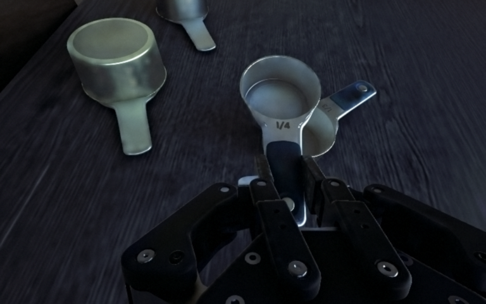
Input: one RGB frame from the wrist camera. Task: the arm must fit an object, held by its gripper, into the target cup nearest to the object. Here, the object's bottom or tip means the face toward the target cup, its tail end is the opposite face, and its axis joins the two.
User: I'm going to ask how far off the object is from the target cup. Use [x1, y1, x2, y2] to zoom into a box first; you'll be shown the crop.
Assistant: [160, 10, 390, 240]
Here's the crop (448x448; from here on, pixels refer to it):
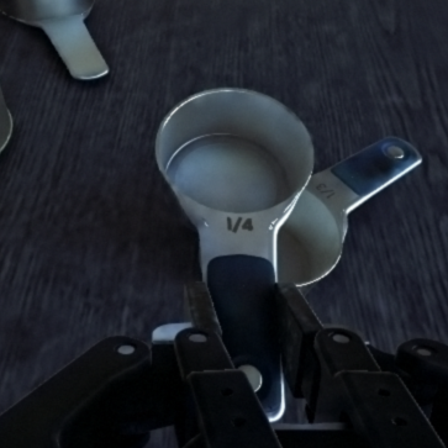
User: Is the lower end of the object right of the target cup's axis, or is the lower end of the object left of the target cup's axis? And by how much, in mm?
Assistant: left, 24.7 mm
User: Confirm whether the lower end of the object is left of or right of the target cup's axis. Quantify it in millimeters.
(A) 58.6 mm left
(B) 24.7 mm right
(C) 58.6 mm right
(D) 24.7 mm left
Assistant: D
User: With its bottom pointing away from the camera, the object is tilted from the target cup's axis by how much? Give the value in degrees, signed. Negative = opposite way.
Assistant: 10
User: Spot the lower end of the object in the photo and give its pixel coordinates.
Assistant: (225, 185)
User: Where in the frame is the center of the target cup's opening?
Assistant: (271, 225)
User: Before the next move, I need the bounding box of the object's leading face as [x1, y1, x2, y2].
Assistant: [161, 134, 289, 241]
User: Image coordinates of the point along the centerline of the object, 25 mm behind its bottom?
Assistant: (234, 147)
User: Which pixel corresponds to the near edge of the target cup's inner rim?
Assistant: (255, 279)
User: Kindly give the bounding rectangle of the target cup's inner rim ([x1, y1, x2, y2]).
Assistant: [203, 176, 339, 283]
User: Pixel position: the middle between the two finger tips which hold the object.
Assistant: (237, 308)
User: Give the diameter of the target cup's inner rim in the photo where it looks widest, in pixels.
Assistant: 140 px
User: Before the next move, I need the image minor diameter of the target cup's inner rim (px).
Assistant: 103 px
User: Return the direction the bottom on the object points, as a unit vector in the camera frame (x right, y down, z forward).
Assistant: [-0.02, 0.41, 0.91]
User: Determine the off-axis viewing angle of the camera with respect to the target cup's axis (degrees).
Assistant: 43°
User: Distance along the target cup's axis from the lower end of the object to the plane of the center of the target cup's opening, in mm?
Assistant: 18.4 mm
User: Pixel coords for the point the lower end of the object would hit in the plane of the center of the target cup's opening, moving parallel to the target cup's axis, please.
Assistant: (217, 213)
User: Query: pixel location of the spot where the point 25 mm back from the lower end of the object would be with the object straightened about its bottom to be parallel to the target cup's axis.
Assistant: (238, 139)
